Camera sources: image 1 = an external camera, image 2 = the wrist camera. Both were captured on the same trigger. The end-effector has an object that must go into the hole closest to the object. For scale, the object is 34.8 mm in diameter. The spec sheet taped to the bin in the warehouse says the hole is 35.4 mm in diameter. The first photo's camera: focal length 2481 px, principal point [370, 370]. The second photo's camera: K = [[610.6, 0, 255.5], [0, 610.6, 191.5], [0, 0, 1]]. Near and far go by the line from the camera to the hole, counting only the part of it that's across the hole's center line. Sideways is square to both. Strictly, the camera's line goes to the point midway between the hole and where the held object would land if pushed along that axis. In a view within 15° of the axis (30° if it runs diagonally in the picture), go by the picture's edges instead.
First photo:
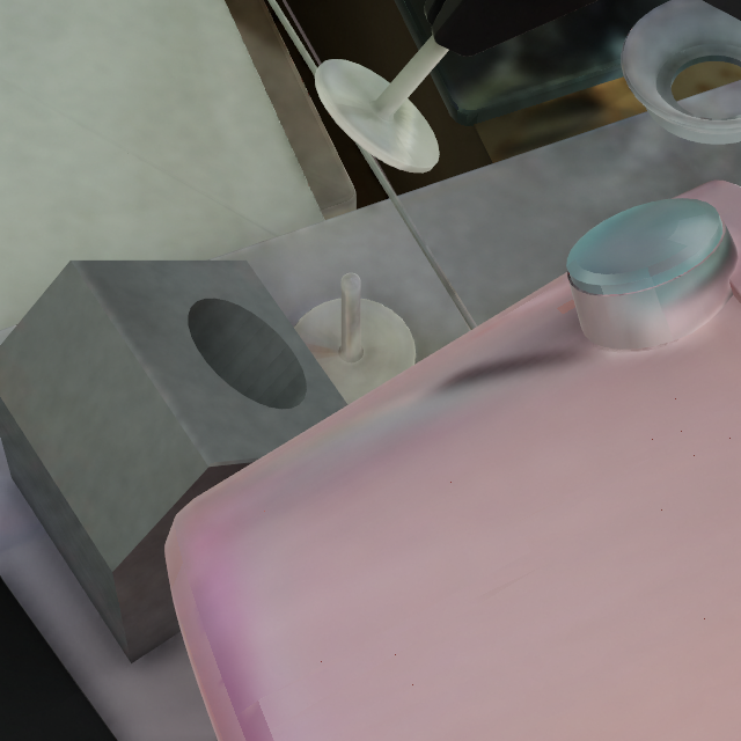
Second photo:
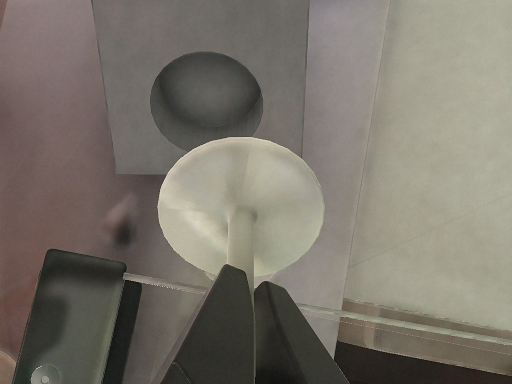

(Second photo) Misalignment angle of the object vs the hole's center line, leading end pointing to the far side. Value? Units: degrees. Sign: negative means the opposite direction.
0
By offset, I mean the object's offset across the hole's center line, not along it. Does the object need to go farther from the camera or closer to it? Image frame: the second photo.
Farther from the camera, by 9.1 mm.
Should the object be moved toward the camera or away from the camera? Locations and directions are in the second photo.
away from the camera
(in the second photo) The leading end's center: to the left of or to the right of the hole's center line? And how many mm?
right, 11.1 mm
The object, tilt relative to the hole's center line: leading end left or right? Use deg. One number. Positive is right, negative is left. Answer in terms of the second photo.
0
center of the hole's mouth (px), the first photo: [247, 352]
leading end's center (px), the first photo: [374, 119]
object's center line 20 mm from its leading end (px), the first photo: [427, 57]
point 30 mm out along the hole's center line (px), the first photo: [321, 271]
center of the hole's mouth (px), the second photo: [206, 106]
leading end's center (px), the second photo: [241, 209]
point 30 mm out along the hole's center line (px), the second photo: [199, 152]
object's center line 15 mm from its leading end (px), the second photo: [240, 253]
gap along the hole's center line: 69.0 mm
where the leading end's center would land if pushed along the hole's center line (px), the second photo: [245, 82]
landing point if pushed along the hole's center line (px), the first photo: [201, 316]
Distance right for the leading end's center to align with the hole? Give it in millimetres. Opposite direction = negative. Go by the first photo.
14.3
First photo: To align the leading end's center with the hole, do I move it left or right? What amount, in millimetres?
right, 14.3 mm
